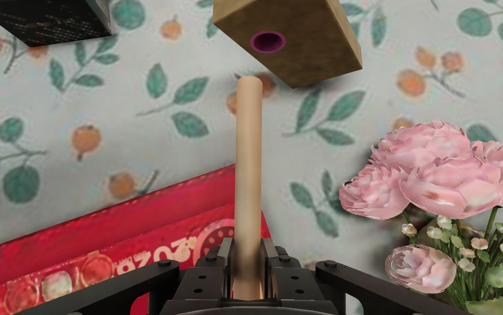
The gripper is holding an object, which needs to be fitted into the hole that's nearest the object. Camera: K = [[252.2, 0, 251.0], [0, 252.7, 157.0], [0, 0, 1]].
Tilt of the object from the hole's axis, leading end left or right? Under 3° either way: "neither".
neither
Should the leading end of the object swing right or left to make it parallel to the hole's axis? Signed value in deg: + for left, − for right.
+0.7
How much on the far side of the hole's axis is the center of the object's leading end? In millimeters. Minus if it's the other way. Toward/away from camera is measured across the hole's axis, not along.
-10.7
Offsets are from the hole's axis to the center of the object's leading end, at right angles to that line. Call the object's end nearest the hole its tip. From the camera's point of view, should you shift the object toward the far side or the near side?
The far side
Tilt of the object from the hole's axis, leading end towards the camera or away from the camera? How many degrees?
Towards, 7.5°
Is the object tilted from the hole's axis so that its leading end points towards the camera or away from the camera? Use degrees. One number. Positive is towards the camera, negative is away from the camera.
+7.5
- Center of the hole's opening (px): (267, 42)
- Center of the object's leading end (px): (249, 77)
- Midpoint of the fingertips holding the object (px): (247, 258)
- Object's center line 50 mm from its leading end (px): (248, 160)
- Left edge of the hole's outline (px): (253, 43)
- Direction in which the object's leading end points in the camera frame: [0.01, -1.00, 0.06]
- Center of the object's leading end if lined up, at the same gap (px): (268, 85)
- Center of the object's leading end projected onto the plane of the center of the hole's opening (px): (249, 32)
